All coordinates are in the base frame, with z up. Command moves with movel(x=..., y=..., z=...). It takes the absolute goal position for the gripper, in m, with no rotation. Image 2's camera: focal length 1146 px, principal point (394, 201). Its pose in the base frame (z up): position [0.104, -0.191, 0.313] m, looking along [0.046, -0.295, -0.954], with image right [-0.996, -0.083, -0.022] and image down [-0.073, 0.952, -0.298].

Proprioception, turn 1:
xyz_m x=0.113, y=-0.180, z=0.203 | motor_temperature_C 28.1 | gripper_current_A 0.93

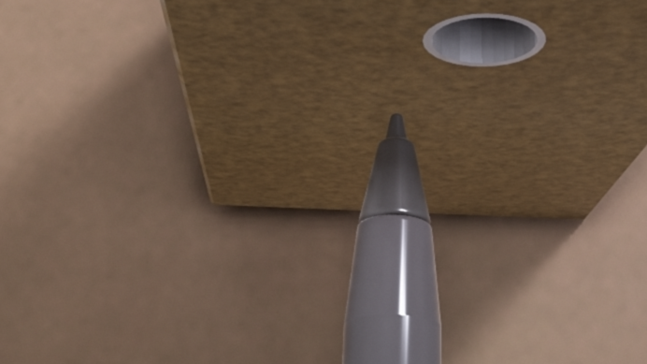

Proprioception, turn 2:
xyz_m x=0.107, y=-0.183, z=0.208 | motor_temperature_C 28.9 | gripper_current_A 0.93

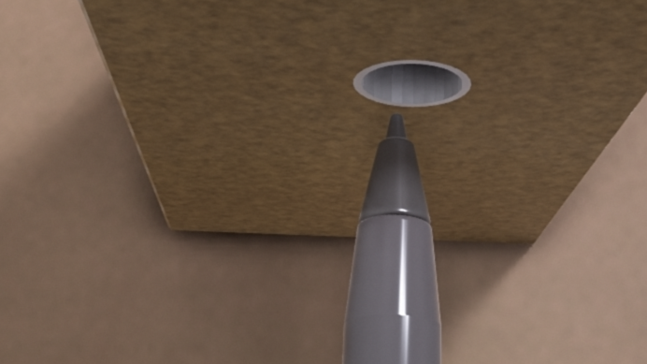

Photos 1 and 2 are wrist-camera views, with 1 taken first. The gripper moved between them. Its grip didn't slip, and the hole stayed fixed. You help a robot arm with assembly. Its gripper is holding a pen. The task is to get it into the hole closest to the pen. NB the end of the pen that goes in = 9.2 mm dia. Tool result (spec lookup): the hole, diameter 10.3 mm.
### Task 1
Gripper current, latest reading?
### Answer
0.93 A
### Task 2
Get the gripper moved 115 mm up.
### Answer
movel(x=0.107, y=-0.183, z=0.323)
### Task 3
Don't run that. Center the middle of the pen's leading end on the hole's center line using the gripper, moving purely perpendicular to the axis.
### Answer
movel(x=0.106, y=-0.183, z=0.208)
